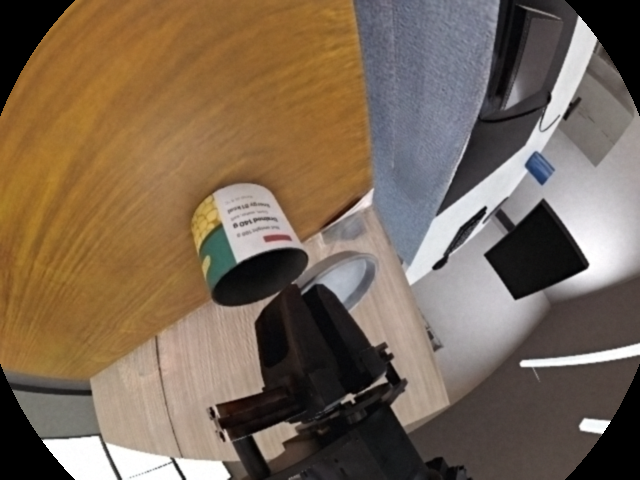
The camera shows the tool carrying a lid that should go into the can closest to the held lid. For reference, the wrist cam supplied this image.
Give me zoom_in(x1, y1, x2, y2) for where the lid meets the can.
zoom_in(90, 70, 420, 400)
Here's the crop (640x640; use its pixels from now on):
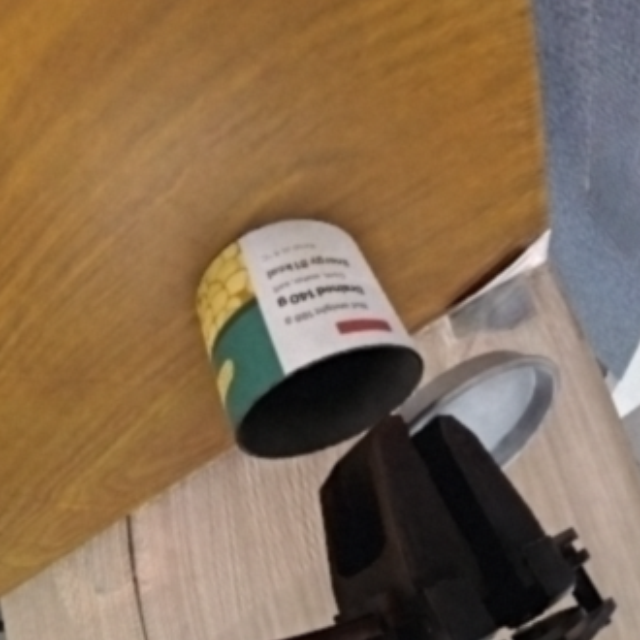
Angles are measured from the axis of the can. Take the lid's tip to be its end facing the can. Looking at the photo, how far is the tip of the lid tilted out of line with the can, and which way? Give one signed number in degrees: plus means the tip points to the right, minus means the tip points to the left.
-6°
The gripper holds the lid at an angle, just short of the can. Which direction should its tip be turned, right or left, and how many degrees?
Right, 6 degrees
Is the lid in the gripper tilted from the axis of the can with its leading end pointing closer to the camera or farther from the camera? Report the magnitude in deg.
Farther, 12°
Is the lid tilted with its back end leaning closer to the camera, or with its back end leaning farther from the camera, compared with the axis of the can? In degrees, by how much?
Closer, 12°
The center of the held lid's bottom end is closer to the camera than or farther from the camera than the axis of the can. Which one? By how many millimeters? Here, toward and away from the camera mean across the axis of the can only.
Closer, 3.4 mm
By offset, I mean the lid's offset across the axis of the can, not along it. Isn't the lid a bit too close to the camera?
Yes
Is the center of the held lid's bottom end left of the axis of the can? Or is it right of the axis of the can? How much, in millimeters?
Right, 30.1 mm
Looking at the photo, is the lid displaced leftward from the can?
No
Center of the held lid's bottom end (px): (455, 428)
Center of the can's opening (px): (332, 409)
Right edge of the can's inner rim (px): (420, 364)
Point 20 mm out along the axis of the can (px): (359, 464)
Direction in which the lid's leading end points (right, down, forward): [-0.56, -0.59, 0.58]
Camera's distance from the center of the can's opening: 14.6 cm
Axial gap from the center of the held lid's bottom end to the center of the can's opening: 24.9 mm
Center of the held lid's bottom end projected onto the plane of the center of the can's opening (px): (416, 361)
